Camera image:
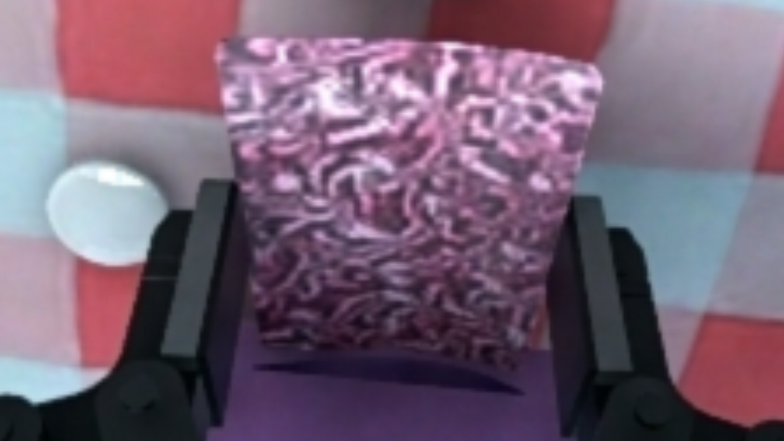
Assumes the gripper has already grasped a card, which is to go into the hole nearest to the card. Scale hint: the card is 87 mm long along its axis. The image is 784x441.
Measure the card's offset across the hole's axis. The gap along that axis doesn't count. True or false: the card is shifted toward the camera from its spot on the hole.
False

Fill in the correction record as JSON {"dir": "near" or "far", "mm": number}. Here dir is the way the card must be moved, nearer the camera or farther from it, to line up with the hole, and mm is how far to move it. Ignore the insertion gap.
{"dir": "near", "mm": 2.7}

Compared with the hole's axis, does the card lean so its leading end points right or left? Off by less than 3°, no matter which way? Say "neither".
neither

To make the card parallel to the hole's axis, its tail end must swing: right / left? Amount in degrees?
1° right
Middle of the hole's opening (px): (388, 369)
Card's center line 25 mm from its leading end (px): (395, 289)
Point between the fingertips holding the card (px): (400, 230)
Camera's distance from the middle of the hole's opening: 19.7 cm
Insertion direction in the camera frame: [-0.06, 0.64, 0.76]
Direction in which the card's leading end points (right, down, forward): [-0.05, 0.64, 0.77]
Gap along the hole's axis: 1.4 mm
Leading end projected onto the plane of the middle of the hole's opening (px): (391, 358)
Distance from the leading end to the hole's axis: 2.7 mm
